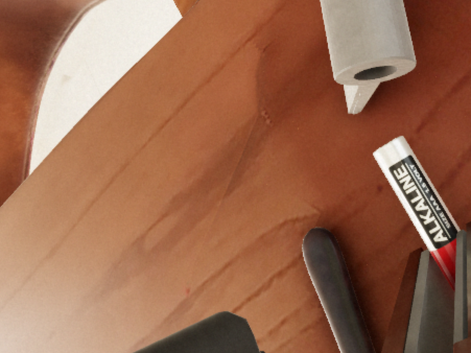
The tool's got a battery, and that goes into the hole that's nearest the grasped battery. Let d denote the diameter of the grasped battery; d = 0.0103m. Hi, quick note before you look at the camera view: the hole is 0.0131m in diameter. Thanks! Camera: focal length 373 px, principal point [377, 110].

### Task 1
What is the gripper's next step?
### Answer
Tilt the battery's tail end 20° left, pivoting on its leading end. Shift the battery 2.9 mm toward the camera. Then slide it straight in.

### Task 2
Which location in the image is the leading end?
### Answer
[387, 143]

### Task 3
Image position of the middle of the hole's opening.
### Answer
[375, 73]

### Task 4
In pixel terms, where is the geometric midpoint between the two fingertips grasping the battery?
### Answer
[458, 258]

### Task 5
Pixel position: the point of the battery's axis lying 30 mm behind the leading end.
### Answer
[442, 237]

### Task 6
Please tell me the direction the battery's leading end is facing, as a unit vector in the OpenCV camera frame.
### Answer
[-0.51, -0.85, 0.15]

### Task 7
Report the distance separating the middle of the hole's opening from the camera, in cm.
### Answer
10.9 cm

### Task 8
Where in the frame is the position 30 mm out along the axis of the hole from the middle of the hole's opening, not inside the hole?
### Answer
[396, 176]

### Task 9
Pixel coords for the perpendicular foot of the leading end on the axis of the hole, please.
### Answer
[389, 142]

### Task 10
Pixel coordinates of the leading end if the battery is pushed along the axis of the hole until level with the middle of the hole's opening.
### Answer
[374, 76]

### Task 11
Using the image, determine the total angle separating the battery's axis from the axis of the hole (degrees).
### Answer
20°
